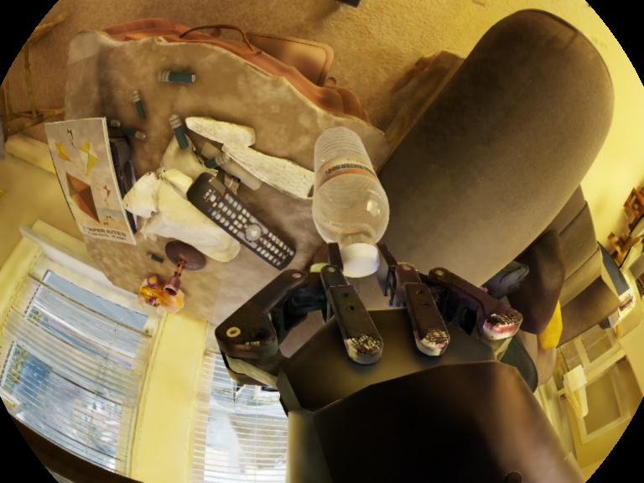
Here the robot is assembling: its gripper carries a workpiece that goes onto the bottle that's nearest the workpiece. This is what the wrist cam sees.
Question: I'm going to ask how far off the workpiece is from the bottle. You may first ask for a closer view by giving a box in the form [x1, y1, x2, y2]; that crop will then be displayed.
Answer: [320, 200, 420, 300]
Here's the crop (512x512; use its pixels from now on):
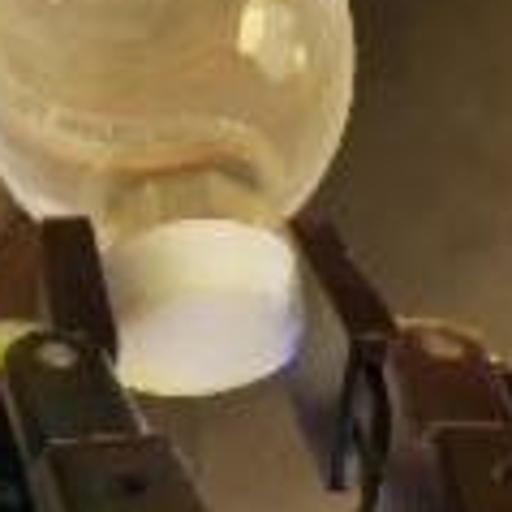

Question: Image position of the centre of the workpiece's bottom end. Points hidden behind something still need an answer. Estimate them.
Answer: (191, 279)

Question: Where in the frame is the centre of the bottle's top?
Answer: (193, 266)

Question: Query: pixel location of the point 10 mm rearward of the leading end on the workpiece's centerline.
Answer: (198, 344)

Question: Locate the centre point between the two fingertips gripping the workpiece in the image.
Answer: (182, 281)

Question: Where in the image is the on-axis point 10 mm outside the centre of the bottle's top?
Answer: (203, 322)

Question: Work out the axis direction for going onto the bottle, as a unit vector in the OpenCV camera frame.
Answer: [-0.02, -0.70, 0.71]

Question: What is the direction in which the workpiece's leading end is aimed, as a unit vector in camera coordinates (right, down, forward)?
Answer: [-0.02, -0.82, 0.57]

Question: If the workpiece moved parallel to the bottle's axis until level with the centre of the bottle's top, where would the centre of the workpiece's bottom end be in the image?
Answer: (188, 259)

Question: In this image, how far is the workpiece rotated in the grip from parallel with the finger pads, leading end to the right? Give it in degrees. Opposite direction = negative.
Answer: 0

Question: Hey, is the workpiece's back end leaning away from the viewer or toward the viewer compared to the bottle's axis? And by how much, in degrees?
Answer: away, 10°

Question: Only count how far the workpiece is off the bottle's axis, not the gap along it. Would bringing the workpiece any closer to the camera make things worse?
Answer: Yes

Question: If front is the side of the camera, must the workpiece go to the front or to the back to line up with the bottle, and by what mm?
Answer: To the back, 1.6 mm.

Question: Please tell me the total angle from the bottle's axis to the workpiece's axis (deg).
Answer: 11°
